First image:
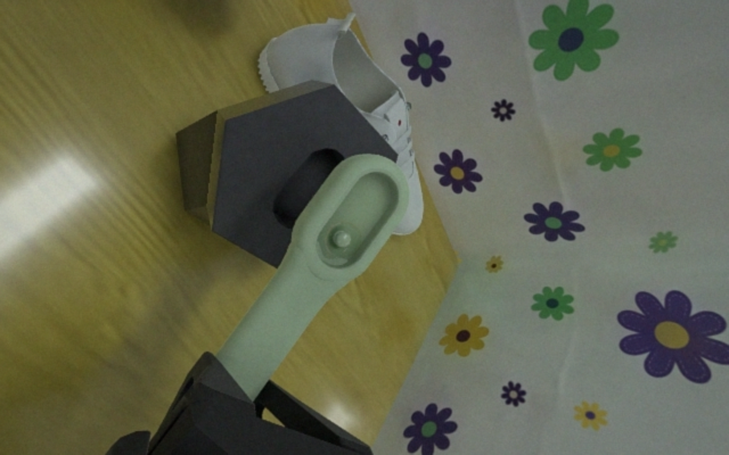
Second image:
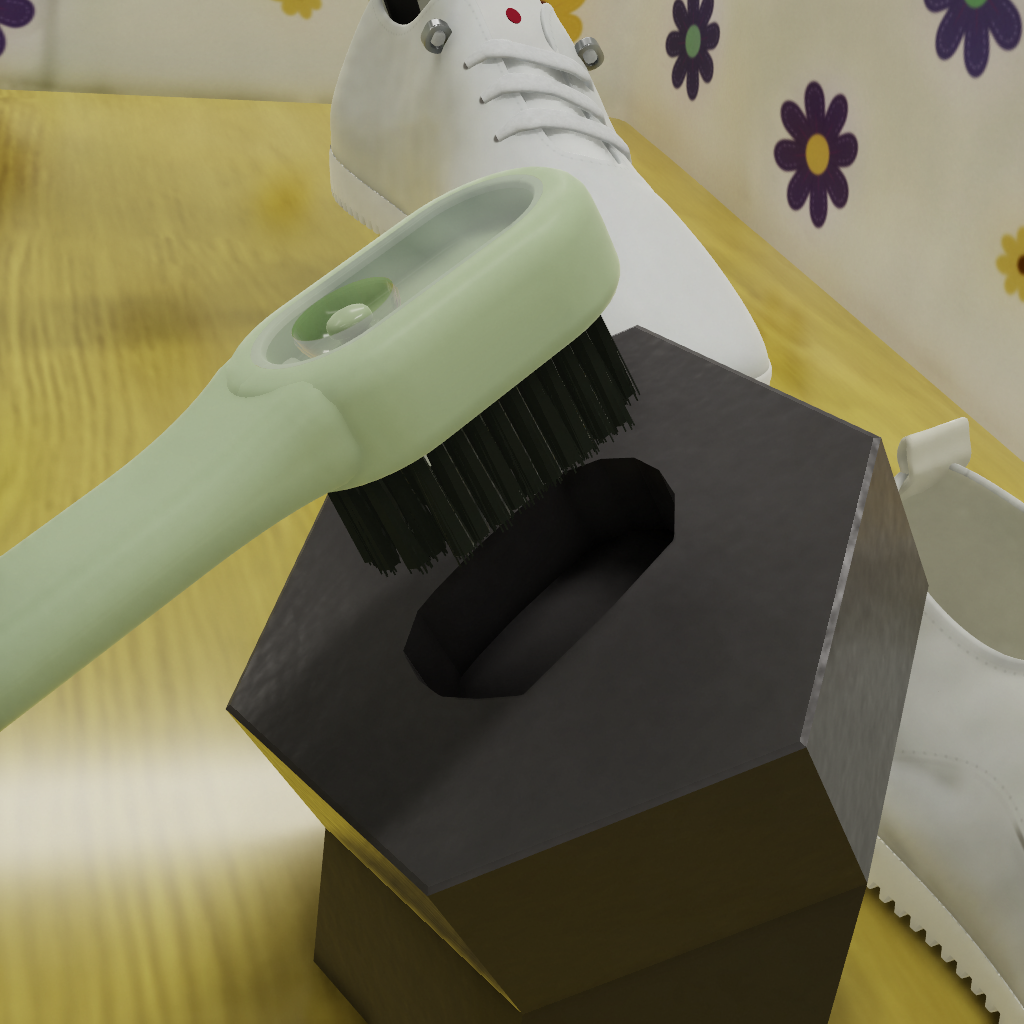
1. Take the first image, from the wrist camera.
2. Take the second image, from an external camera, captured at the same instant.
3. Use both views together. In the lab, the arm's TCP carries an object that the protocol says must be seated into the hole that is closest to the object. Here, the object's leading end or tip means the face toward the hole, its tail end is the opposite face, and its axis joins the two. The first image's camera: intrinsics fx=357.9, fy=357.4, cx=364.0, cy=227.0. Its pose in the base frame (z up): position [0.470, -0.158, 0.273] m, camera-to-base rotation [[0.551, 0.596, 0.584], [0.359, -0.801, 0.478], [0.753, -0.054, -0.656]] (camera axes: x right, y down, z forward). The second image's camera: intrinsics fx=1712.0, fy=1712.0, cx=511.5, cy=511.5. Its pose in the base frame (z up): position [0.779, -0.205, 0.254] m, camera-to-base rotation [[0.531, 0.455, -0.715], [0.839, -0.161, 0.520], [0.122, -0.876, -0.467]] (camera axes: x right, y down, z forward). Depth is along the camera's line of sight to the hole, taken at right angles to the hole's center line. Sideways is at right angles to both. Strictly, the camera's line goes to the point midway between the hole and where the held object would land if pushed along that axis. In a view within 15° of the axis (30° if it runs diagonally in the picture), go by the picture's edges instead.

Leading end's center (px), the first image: (334, 208)
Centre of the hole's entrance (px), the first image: (312, 190)
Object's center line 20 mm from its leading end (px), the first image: (344, 214)
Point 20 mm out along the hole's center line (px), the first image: (323, 201)
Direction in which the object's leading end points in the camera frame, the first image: [-0.35, -0.20, 0.92]
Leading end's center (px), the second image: (506, 477)
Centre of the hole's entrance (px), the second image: (543, 574)
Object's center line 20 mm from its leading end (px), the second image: (454, 378)
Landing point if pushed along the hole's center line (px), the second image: (563, 580)
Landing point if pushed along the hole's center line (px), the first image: (318, 192)
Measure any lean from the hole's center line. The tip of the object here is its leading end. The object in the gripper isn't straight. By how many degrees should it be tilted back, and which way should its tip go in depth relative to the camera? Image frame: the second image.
14°, tip away from the camera
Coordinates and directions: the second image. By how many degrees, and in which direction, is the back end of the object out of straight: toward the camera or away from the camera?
14°, away from the camera
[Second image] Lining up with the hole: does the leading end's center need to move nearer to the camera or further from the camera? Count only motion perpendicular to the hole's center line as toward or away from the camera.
Further
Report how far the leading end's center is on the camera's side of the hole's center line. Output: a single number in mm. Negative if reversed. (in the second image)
4
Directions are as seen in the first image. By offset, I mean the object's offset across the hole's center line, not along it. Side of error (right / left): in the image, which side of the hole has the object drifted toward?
Right
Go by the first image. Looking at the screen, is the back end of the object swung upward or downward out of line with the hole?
upward
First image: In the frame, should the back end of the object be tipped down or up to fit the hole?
down
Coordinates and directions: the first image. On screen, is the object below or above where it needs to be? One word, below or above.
below
